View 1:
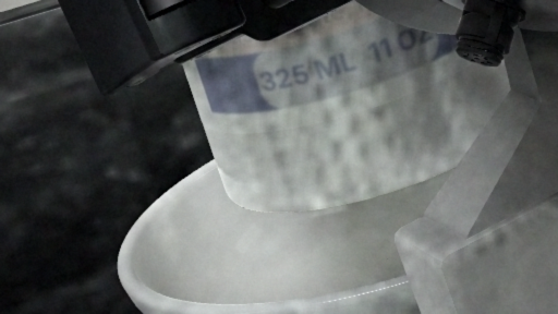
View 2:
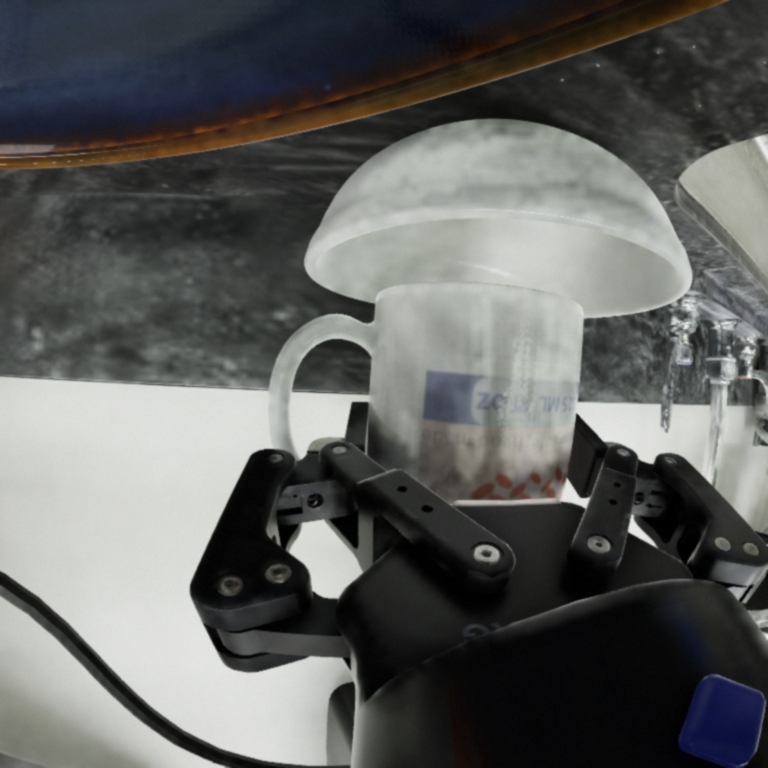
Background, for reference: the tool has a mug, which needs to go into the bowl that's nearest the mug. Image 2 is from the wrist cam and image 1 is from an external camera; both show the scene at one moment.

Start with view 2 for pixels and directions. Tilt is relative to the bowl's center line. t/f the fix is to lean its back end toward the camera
true
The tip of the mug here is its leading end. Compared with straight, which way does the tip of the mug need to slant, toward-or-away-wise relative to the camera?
Away from the camera
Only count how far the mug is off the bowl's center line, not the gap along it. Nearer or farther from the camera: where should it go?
nearer
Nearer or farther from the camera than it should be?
farther
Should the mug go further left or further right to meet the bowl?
right
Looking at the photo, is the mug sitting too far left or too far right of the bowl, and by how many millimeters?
Too far left, 7.0 mm
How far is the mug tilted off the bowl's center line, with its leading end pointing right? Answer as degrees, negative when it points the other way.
1
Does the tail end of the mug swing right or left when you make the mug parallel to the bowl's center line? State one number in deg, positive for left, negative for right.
-1
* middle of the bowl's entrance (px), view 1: (380, 176)
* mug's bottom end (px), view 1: (378, 148)
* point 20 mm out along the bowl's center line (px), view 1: (357, 104)
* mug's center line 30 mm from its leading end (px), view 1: (344, 39)
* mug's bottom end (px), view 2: (479, 302)
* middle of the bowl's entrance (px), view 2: (498, 289)
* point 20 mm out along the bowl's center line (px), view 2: (496, 342)
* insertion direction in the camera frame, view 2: [0.06, -1.00, -0.03]
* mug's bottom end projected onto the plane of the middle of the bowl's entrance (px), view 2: (480, 292)
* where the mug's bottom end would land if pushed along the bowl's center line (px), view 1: (382, 161)
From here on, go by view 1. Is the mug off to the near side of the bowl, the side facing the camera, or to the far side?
far
